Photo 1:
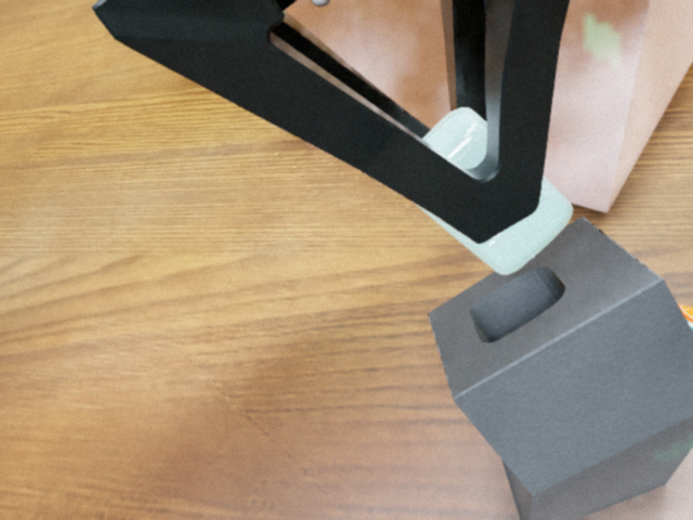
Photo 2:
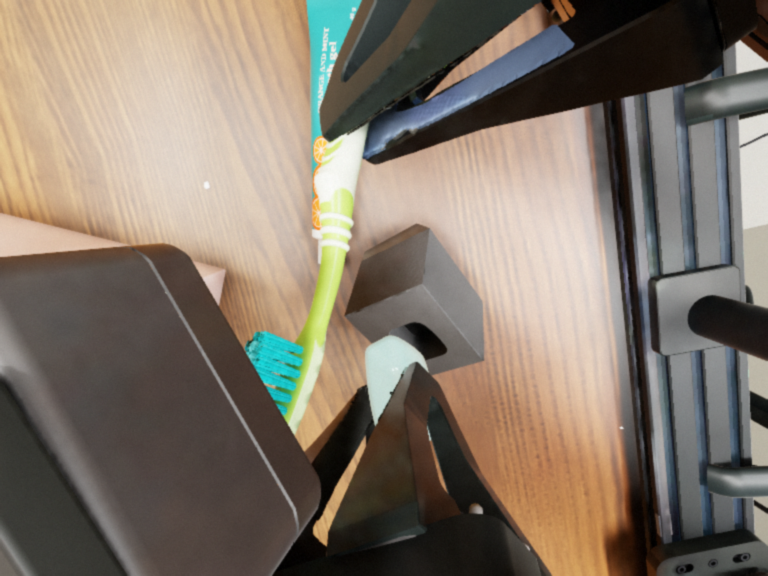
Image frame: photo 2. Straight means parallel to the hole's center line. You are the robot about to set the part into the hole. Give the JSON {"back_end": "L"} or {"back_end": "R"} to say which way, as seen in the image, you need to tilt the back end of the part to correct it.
{"back_end": "L"}
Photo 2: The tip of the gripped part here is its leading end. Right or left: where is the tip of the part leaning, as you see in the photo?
left
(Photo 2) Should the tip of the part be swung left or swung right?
It should be swung right.
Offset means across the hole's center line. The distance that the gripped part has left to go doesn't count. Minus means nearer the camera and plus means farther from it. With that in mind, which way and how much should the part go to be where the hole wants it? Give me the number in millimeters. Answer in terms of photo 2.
+8.0 mm
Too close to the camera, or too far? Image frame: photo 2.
Too close.
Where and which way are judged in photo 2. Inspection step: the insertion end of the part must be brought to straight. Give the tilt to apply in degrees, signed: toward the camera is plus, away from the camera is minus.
-2°
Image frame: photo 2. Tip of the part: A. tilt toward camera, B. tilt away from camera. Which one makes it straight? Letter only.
B
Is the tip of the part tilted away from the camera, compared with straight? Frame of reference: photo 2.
No
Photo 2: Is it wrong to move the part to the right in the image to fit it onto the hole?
No
